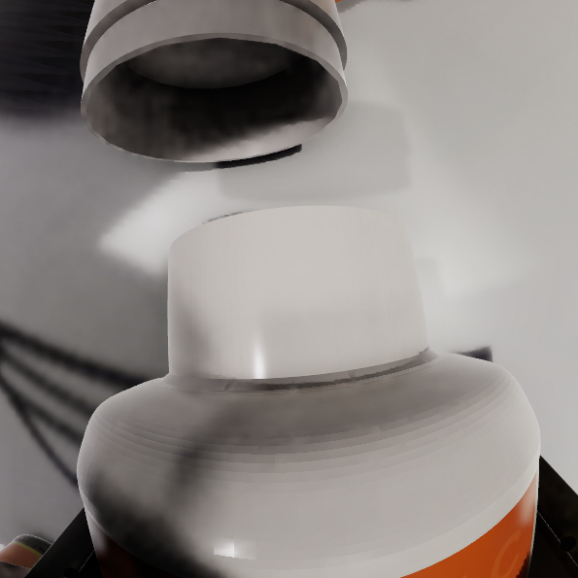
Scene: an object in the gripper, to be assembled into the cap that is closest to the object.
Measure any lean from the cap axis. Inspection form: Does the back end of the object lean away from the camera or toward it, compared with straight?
The back end leans 15° toward the camera.

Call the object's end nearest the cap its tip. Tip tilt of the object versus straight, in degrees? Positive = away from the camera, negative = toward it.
+15°

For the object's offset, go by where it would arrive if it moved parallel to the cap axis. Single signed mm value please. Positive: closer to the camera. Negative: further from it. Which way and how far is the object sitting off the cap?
-3.3

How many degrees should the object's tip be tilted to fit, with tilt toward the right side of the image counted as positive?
-3°

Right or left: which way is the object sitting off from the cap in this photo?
right
